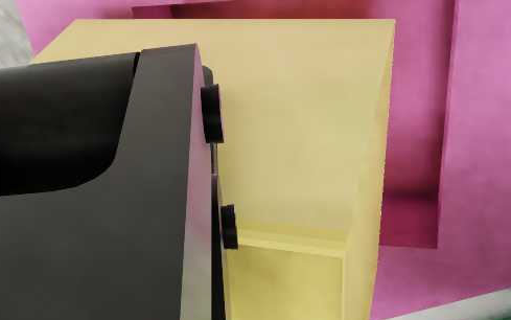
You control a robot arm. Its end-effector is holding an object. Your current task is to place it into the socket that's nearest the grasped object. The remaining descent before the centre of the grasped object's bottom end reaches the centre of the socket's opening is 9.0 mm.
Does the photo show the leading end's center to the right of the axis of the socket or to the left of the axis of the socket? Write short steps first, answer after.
Leading end at (234, 154), socket at (292, 135)
Gap along the axis ≈ 9.0 mm
Pushed straight in, it lands at (243, 134)
Its miss has a component of 45.6 px to the left
Scale that way ≈ 3.93 px/mm
Offset = 45.6 / 3.93 = 11.6 mm
Answer: Left

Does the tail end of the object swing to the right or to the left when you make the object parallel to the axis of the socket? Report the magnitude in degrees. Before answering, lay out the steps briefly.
Leading end at (234, 154)
10 mm back along its center line: (223, 177)
If it were straight, that would be at (224, 177)
The difference has a component of 0.8 px to the left
At about 4.22 px/mm, that's 0.8 / 4.22 = 0.2 mm
Its tail end leans asin(0.2 / 10) = 1° that way, so its leading end points to the right
Answer: Right, 1°

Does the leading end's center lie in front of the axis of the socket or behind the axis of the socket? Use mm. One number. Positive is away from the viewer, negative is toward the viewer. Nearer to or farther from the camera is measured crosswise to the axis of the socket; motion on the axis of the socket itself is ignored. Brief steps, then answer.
Leading end at (234, 154), socket at (292, 135)
Gap along the axis ≈ 9.0 mm
Pushed straight in, it lands at (243, 134)
Its miss has a component of 16.7 px away from the viewer
Scale that way ≈ 3.27 px/mm
Offset = 16.7 / 3.27 = 5.1 mm
Answer: +5.1

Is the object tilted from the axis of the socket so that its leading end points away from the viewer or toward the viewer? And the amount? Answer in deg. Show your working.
If it were straight, the object would be seen about 37° from end-on
It's seen about 38° from end-on
Its tail end leans 38 - 37 = 1° away from the viewer, so its leading end points toward the viewer
Answer: Toward, 1°

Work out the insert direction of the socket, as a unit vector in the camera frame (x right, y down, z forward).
[0.31, -0.62, 0.72]

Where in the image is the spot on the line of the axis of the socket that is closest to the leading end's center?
(285, 155)
